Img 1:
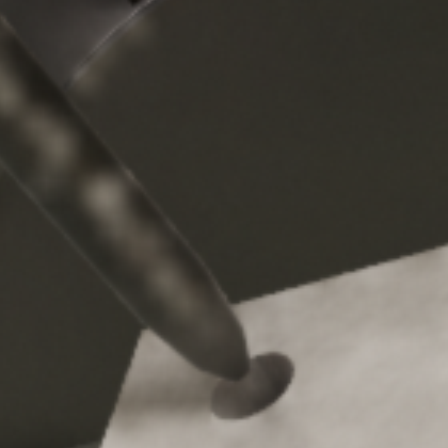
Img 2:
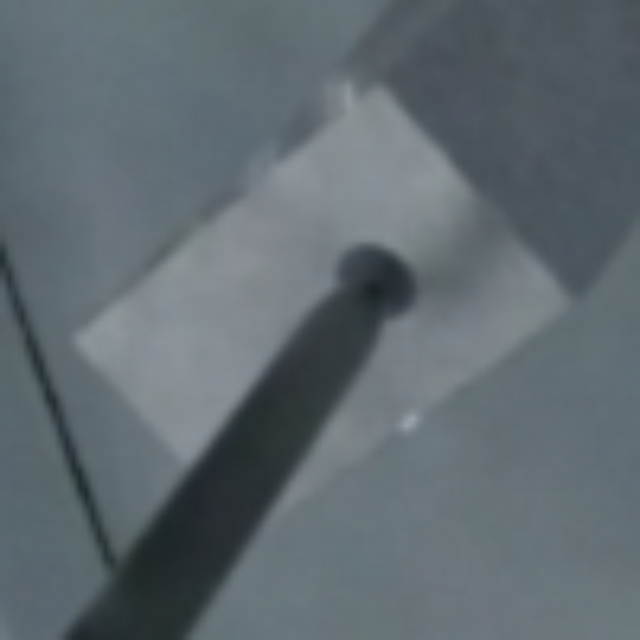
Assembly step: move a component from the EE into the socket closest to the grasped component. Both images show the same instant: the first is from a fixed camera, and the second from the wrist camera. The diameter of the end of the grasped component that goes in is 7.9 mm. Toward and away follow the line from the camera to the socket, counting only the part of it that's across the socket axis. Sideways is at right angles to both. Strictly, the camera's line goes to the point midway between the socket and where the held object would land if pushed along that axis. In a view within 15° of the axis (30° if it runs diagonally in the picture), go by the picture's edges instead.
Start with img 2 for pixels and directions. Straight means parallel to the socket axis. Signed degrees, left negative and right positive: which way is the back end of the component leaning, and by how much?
+3°
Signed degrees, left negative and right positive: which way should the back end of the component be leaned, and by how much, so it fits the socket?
-3°
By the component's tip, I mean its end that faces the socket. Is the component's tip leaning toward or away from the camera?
It's leaning away from the camera.
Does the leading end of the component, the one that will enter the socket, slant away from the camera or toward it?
away
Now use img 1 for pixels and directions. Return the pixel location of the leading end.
(243, 376)
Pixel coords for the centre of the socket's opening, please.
(251, 386)
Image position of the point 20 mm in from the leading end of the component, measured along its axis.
(111, 220)
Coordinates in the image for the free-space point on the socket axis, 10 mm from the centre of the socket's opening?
(201, 308)
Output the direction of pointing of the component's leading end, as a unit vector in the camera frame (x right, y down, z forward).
[0.62, 0.61, 0.48]
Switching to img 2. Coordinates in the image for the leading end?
(371, 288)
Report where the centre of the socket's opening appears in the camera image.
(375, 282)
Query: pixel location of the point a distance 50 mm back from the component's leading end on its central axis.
(203, 528)
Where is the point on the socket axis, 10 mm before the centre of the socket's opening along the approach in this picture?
(334, 330)
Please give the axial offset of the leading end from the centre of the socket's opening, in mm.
1.4 mm
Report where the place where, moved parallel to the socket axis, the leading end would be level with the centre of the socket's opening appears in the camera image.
(377, 281)
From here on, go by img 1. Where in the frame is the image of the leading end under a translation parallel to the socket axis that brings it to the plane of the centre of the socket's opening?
(250, 386)
